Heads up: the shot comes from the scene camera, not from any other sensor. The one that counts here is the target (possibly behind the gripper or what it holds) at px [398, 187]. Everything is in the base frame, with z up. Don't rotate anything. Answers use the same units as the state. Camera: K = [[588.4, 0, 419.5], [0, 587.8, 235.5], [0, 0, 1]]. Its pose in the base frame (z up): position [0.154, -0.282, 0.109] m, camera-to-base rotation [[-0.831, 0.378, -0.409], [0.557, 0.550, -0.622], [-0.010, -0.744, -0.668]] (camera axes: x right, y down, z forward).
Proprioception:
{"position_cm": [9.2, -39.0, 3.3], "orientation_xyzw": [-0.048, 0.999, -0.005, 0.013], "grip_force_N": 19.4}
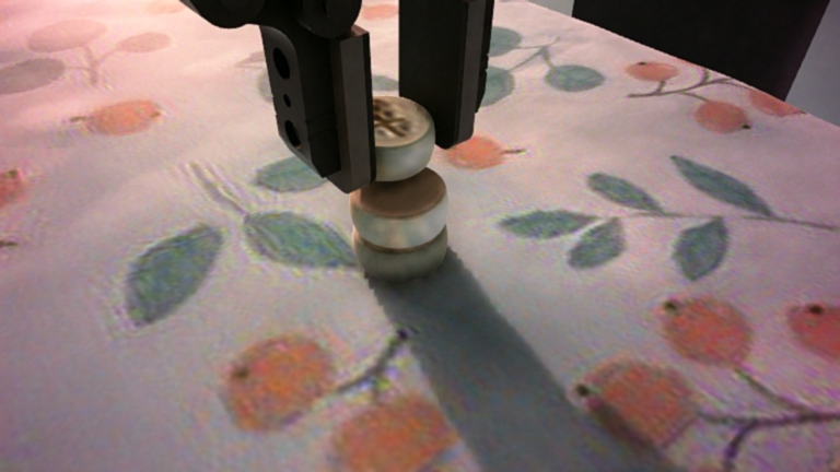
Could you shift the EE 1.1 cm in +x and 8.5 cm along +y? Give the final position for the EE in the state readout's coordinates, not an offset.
[10.3, -30.5, 3.3]
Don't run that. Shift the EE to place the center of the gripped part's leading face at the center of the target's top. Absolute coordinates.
[9.5, -37.9, 3.0]
